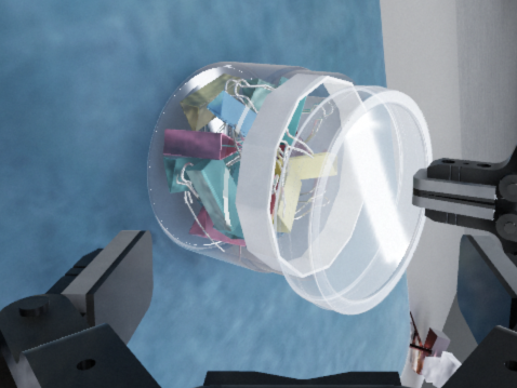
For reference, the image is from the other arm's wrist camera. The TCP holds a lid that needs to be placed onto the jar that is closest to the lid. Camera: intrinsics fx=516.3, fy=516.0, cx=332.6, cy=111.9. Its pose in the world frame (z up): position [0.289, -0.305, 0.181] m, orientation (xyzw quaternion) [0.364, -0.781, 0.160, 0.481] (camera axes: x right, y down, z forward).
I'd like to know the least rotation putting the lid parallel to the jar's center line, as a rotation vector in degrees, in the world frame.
[6, -4, 0]
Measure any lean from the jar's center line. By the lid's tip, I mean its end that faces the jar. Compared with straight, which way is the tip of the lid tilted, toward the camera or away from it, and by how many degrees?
Away from the camera, 7°
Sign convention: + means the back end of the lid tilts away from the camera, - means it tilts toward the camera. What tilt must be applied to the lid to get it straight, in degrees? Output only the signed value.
+7
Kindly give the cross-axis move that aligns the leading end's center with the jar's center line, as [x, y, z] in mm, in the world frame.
[10.4, -0.1, 0.0]
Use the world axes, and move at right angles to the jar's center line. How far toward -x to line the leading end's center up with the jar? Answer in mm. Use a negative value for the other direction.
-10
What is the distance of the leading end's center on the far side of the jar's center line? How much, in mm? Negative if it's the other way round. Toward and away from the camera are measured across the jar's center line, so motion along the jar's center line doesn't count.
9
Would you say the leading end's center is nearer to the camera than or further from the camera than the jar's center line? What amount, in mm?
Further, 9 mm
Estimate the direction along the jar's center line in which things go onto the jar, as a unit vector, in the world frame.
[0.00, 0.00, -1.00]
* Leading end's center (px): (347, 192)
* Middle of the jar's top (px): (328, 175)
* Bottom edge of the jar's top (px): (308, 277)
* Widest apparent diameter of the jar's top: 202 px
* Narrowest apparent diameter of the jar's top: 97 px
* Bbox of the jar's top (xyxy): [269, 78, 370, 277]
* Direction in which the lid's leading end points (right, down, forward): [-0.80, -0.12, 0.59]
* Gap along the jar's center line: 7 mm
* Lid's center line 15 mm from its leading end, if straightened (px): (376, 198)
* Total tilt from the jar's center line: 7°
